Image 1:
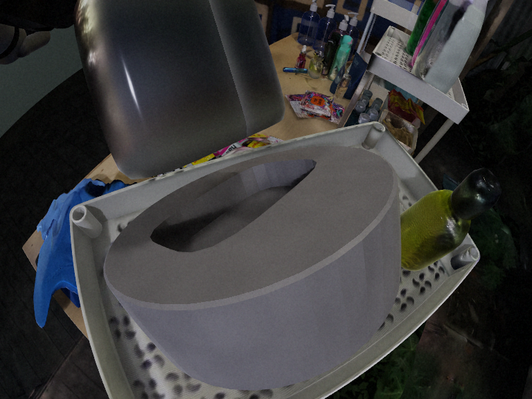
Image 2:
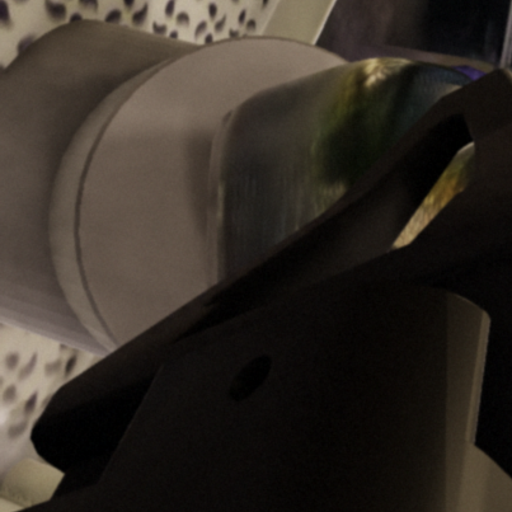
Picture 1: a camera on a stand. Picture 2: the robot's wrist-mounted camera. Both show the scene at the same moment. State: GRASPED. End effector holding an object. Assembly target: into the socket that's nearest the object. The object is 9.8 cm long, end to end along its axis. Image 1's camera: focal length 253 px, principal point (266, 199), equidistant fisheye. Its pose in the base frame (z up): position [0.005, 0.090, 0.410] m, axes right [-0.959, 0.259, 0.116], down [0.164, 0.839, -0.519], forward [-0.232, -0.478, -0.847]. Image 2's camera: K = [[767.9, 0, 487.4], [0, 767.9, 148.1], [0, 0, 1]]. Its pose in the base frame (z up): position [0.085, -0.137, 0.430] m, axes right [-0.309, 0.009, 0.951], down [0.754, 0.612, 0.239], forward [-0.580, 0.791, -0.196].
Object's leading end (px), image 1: (210, 145)
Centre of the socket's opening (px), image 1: (238, 193)
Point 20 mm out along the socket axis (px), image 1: (218, 138)
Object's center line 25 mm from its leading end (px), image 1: (188, 77)
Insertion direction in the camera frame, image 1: [0.29, 0.88, 0.37]
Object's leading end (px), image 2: (285, 216)
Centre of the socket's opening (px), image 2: (279, 217)
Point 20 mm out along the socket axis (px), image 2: (311, 219)
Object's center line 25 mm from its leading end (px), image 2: (332, 217)
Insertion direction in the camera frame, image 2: [-0.63, 0.05, 0.78]
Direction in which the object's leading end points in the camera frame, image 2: [-0.63, 0.06, 0.77]
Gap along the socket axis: 1.8 cm
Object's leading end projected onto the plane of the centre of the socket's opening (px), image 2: (257, 215)
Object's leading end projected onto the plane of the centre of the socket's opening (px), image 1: (228, 192)

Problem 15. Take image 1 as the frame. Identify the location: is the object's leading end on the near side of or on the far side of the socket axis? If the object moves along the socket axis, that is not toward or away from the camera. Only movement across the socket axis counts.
Far side
